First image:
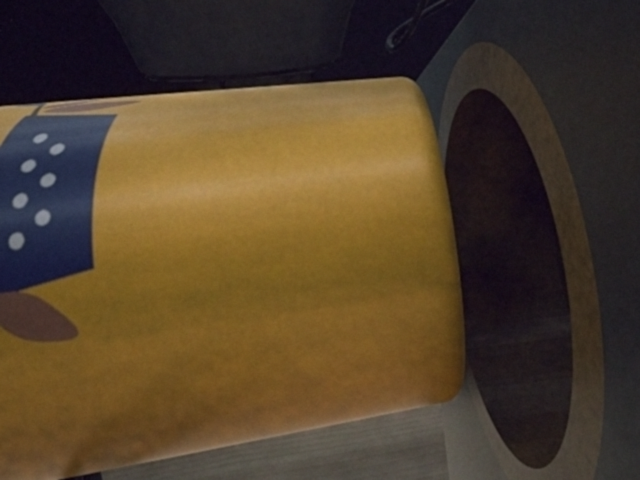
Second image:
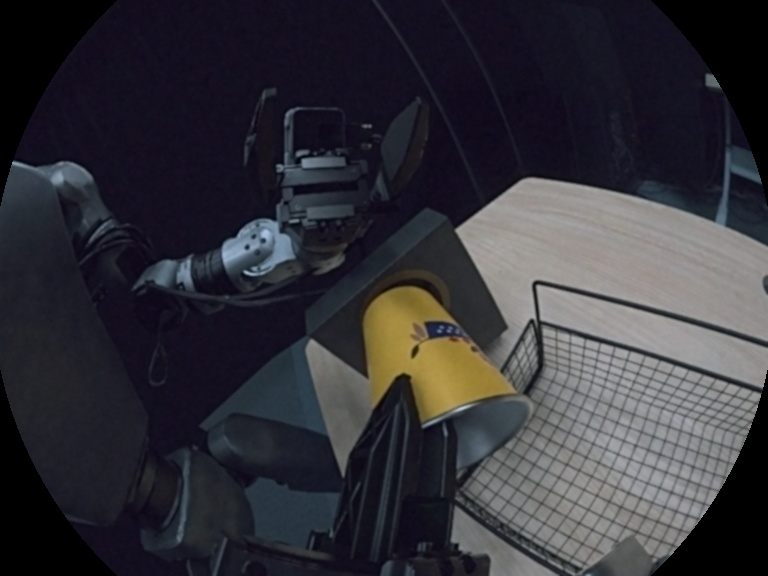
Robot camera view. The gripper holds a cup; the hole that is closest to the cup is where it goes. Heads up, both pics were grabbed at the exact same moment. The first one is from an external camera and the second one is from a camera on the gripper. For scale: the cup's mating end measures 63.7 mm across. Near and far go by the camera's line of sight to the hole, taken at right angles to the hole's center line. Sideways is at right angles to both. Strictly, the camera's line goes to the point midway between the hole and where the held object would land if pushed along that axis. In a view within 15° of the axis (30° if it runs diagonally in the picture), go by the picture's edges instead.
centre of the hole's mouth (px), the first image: (487, 273)
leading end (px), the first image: (435, 236)
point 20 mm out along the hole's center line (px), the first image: (376, 287)
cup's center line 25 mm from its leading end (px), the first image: (305, 254)
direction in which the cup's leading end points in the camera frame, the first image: [0.98, -0.14, -0.12]
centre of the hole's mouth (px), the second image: (407, 314)
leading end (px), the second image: (400, 318)
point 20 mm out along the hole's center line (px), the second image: (416, 328)
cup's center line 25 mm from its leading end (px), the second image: (410, 339)
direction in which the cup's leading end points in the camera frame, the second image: [-0.22, -0.51, 0.83]
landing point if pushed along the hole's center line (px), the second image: (397, 313)
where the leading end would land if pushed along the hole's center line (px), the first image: (475, 231)

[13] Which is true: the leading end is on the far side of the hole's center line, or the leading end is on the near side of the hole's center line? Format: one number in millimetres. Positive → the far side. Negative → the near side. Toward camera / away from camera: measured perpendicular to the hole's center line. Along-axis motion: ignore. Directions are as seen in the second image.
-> -6

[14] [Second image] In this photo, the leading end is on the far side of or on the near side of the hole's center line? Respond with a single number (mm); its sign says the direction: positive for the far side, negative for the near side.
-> -6

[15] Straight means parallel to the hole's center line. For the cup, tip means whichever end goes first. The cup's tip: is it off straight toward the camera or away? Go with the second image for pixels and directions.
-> Toward, by 2°.

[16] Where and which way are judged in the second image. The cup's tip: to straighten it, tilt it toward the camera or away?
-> Away, by 2°.

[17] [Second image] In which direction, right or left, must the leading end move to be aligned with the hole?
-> right

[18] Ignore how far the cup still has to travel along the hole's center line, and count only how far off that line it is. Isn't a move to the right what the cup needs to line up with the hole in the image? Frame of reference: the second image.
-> Yes

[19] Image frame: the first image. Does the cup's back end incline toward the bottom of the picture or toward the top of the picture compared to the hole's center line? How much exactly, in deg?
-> 0°

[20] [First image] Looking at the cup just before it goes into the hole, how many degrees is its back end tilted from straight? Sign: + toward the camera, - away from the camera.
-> -5°

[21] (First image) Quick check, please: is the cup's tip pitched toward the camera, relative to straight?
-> Yes
